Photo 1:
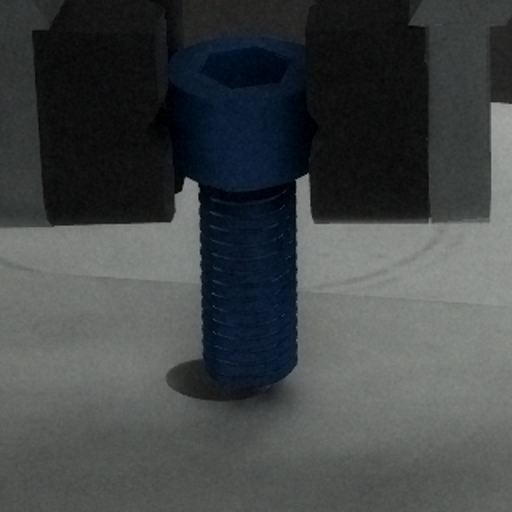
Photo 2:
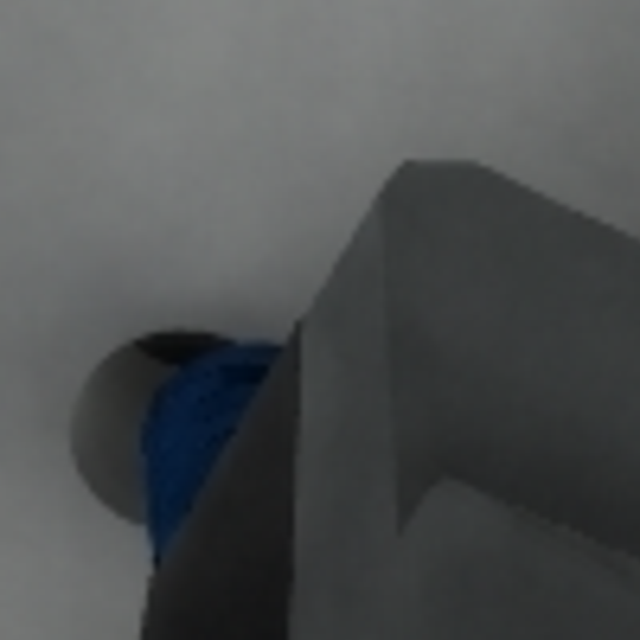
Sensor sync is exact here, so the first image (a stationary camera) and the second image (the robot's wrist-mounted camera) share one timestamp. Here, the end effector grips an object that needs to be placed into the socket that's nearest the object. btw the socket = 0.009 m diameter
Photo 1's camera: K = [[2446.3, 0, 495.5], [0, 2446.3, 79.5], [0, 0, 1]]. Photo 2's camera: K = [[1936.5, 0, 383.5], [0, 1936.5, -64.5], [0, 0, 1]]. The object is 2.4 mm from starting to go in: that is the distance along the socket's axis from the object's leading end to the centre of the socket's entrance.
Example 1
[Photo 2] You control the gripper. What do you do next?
Tilt the object's tail end 8° left and 7° towards the camera, pivoting on its leading end. Move the object 2.5 mm left and 2.0 mm away from the camera. Then guide it straight in.
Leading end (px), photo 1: (250, 362)
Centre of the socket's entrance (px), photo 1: (218, 378)
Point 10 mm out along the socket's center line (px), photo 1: (224, 271)
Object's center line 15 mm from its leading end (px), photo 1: (246, 210)
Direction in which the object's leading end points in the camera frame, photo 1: [-0.02, 0.90, 0.44]
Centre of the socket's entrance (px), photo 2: (183, 434)
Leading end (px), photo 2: (245, 424)
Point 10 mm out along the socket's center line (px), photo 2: (166, 577)
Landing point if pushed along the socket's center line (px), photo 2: (247, 395)
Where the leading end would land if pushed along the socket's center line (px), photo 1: (248, 387)
